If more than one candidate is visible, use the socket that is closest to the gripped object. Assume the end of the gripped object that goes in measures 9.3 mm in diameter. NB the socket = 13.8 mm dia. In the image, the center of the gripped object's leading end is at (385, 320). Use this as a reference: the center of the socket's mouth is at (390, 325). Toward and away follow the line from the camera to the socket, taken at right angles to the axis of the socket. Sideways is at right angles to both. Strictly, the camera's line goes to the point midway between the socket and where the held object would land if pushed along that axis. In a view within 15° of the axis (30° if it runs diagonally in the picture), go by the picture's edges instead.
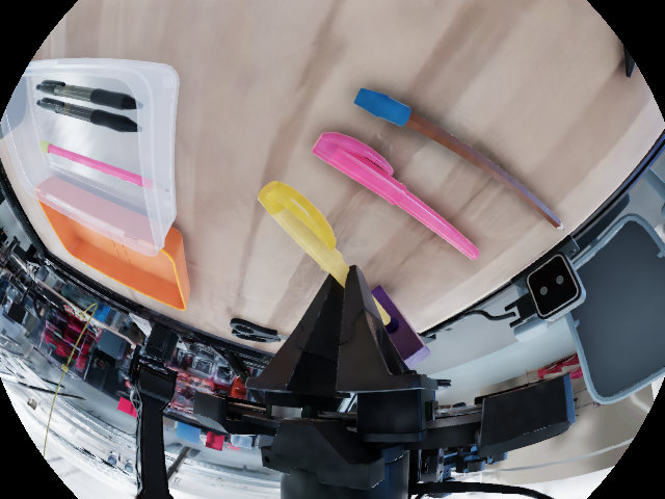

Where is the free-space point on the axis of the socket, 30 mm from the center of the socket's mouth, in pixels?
(373, 310)
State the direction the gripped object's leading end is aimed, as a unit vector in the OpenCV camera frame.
[0.50, 0.58, 0.64]
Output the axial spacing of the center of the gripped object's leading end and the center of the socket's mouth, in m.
0.0062 m
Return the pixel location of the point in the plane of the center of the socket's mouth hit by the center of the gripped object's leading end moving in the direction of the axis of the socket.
(388, 323)
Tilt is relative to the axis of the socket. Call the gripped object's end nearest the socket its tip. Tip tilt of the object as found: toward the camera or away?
As found, the tip is tilted 5° away from the camera.
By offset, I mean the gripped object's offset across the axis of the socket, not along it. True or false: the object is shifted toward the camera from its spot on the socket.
False
